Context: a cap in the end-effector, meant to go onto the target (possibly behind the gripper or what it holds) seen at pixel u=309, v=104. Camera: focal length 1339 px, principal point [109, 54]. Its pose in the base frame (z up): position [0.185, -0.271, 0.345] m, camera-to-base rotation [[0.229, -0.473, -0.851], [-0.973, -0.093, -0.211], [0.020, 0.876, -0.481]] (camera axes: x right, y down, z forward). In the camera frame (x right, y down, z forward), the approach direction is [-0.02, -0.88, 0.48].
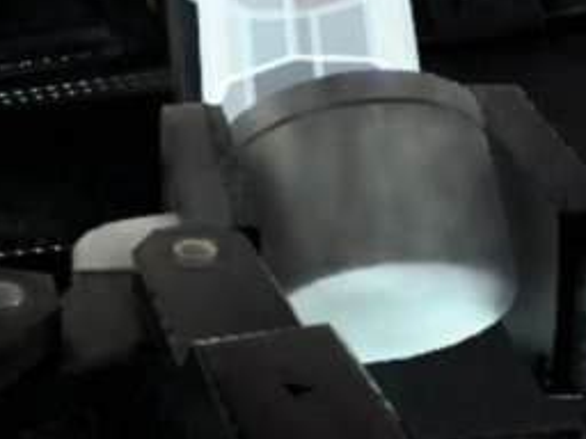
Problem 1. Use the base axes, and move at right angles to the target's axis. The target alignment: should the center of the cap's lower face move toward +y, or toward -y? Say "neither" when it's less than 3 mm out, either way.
+y

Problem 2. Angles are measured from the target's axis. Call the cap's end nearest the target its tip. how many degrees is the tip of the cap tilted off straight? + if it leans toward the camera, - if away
-5°

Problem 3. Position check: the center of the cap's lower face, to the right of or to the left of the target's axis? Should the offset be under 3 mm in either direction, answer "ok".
right

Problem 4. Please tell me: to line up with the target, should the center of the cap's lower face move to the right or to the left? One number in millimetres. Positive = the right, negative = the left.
-4.1

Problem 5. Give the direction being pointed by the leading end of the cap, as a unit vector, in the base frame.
[-0.11, 0.02, -0.99]

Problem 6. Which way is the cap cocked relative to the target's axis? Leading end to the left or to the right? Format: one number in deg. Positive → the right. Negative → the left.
-4

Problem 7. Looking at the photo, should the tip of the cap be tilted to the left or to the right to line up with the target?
To the right.

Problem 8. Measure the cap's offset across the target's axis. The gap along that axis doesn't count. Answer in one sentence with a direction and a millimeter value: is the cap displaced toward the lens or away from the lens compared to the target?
It is displaced 1.4 mm away from the lens.

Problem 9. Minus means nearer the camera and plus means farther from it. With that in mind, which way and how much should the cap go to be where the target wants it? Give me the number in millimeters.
-1.4 mm

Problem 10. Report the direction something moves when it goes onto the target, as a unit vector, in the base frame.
[0.00, 0.00, -1.00]
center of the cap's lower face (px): [347, 136]
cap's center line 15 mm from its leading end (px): [369, 248]
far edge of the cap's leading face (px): [353, 197]
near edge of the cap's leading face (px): [340, 65]
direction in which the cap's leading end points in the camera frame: [-0.07, -0.82, 0.57]
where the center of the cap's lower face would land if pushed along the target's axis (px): [343, 106]
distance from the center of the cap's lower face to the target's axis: 4.3 mm
